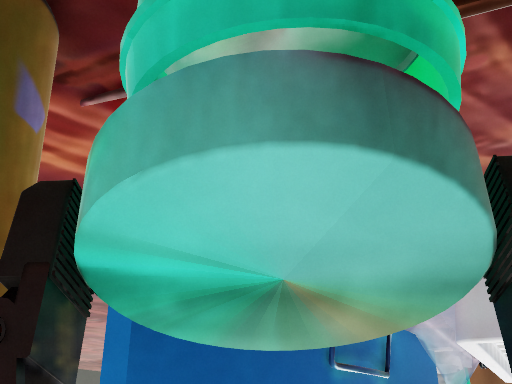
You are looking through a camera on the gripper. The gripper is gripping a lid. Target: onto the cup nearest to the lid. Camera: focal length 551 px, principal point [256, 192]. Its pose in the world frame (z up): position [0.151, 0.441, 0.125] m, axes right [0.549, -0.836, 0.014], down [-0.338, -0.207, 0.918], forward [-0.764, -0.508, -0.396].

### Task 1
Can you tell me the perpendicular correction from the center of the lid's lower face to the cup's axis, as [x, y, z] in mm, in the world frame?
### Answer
[1.9, -1.9, 0.0]
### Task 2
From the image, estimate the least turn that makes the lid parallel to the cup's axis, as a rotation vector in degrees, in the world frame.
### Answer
[8, -11, 0]
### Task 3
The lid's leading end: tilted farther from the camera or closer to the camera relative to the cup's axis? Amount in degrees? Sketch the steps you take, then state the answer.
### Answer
Leading end at [280, 200]
10 mm back along its center line: [282, 249]
If it were straight, that would be at [282, 255]
The difference has a component of 4.0 px closer to the camera
At about 1.77 px/mm, that's 4.0 / 1.77 = 2.3 mm
Its rear end leans asin(2.3 / 10) = 13° that way, so its leading end points farther from the camera
Answer: farther, 13°
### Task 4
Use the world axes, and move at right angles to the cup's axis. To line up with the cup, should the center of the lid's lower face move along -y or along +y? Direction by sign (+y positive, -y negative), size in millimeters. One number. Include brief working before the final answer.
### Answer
Move right ≈ 2.6 mm, along [0.60, -0.80, 0.00]
Move farther from the camera ≈ -0.4 mm, along [-0.80, -0.60, 0.00]
y: 2.6 × -0.8 + -0.4 × -0.6 = -1.8 mm
Answer: -1.8
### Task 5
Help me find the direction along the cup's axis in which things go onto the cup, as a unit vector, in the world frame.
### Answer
[0.00, 0.00, -1.00]
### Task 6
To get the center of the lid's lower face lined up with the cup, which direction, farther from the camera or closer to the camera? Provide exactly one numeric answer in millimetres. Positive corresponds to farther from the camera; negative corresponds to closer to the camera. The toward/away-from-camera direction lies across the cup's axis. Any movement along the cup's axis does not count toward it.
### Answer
-0.4
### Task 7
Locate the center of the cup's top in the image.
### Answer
[292, 127]
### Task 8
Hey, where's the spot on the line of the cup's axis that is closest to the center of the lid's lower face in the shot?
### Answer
[295, 198]
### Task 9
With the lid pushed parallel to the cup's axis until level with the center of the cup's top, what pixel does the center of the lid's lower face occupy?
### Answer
[278, 129]
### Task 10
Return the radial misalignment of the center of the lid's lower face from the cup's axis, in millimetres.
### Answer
2.7 mm
